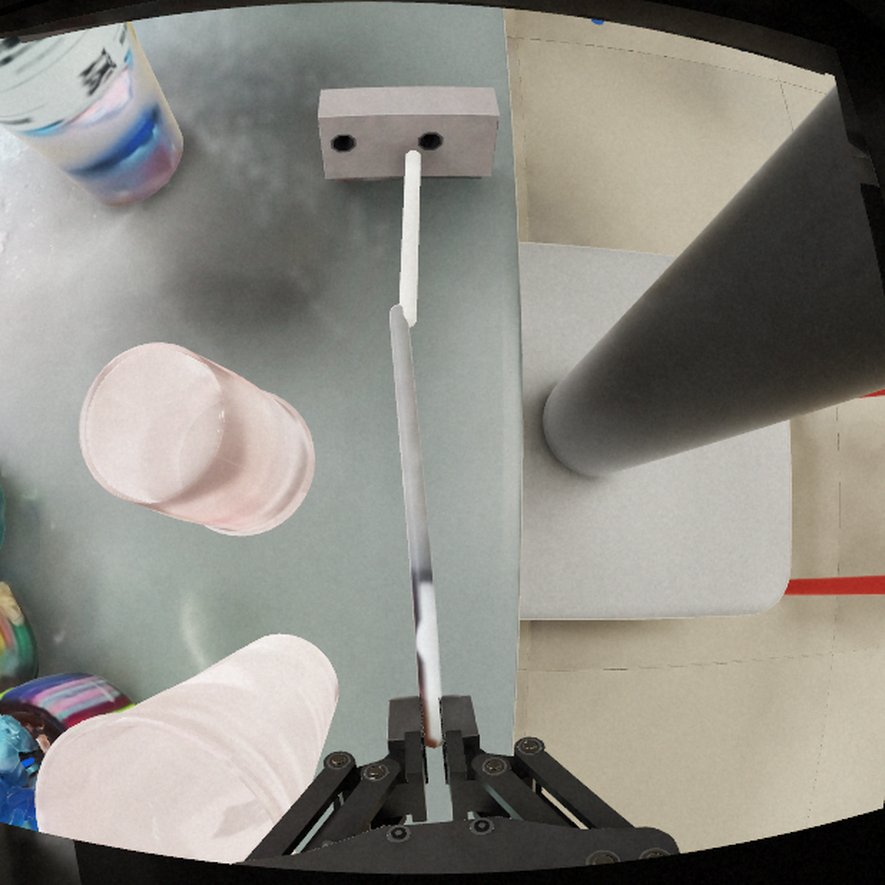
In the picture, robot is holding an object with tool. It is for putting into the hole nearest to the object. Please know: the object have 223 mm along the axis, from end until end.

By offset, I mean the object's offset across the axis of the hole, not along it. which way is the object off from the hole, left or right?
left
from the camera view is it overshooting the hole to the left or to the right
to the left
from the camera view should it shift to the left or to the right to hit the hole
to the right
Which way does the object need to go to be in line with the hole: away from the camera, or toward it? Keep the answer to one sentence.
It needs to go toward the camera.
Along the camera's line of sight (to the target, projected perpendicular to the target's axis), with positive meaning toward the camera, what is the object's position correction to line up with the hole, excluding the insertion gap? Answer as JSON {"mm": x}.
{"mm": 3.5}
